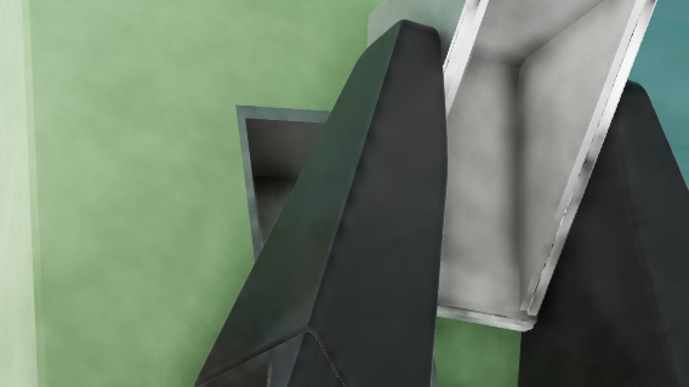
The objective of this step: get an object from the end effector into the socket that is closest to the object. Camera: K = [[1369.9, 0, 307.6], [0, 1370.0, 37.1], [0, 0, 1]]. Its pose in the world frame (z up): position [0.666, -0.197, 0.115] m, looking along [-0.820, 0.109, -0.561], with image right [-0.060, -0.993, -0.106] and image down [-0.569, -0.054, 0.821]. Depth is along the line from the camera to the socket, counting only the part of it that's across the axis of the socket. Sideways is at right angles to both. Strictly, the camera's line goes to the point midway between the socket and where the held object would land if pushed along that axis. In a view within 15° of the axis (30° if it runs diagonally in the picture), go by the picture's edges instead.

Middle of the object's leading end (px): (443, 169)
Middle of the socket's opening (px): (335, 244)
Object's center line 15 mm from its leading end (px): (518, 118)
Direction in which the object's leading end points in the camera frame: [-0.38, 0.40, 0.83]
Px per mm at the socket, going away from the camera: 7.0
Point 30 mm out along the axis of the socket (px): (457, 137)
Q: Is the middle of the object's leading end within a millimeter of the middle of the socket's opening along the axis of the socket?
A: No
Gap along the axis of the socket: 26.8 mm
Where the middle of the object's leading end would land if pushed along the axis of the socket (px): (335, 261)
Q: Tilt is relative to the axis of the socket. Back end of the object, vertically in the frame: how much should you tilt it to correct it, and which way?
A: 3.4°, up
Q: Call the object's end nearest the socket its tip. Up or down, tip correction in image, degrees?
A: Down 3.4°
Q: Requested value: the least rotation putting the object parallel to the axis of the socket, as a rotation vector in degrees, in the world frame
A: [3, 5, 0]
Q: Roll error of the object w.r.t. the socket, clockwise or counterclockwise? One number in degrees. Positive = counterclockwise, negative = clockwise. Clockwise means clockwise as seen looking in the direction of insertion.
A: -9.7
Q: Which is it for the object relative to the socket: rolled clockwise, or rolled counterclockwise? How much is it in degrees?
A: 9.7° clockwise
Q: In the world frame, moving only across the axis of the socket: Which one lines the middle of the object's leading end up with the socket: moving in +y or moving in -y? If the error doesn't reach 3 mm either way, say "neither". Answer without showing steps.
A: neither
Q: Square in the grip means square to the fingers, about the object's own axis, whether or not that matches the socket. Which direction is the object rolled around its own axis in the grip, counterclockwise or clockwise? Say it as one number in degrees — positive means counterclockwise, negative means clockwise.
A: +0.8
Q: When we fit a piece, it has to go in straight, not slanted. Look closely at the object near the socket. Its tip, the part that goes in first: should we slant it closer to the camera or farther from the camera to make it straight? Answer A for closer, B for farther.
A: A
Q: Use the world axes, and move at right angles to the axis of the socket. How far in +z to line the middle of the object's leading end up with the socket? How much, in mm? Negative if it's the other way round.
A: -2.2
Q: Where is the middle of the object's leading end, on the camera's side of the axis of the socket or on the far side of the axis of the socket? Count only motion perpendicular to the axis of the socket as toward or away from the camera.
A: Camera's side
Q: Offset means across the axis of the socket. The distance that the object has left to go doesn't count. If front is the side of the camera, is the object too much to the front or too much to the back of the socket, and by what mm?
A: Too much to the front, 1.6 mm.
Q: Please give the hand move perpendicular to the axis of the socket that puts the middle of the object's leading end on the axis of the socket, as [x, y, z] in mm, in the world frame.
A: [0.1, 0.2, -2.2]
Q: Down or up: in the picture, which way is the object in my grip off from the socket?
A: down
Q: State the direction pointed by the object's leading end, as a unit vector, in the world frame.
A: [-0.89, 0.45, -0.10]
